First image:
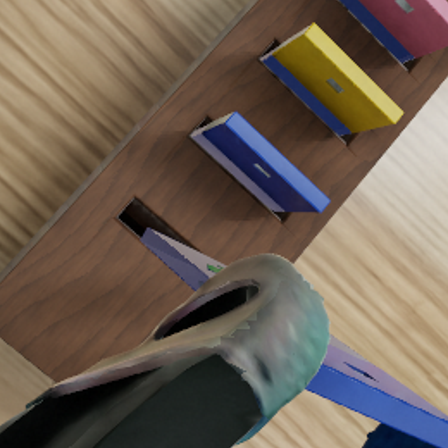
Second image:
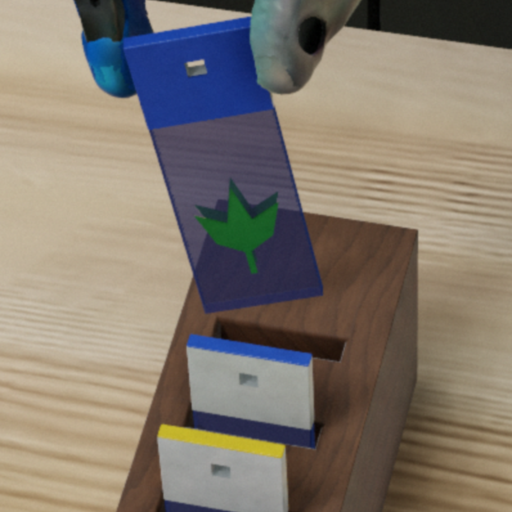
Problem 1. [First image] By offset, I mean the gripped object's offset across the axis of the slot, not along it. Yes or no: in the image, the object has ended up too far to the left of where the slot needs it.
No
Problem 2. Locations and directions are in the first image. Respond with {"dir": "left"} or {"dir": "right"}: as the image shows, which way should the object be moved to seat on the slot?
{"dir": "left"}
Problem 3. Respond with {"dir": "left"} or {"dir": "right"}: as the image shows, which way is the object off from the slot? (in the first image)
{"dir": "right"}
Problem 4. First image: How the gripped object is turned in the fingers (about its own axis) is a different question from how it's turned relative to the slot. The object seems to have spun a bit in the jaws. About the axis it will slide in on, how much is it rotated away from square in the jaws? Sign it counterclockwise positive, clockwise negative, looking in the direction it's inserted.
14.9°
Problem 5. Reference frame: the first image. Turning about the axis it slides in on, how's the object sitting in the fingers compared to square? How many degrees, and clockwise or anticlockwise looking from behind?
14.9 degrees anticlockwise
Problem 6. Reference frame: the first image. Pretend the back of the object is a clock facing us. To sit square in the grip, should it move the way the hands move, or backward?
It should move the way the hands move, 14.9°.
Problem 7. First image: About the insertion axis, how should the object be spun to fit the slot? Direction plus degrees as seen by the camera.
CW 14.8°
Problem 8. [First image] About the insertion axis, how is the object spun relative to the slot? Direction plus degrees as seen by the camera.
CCW 14.8°
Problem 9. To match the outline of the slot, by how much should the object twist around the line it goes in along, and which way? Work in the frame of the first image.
Clockwise, 14.8°.
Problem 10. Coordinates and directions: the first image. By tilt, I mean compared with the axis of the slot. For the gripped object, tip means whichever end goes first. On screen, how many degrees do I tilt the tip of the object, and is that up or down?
9.7°, down
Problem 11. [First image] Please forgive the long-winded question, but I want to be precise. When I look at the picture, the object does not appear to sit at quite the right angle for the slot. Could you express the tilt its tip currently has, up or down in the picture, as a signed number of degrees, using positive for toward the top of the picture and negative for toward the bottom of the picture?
+9.7°
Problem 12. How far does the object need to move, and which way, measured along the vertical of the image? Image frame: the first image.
1.4 mm toward the top
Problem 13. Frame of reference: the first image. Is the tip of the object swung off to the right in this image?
No.
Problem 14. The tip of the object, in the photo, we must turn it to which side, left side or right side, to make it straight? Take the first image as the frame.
right
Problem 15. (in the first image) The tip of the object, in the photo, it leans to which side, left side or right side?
left
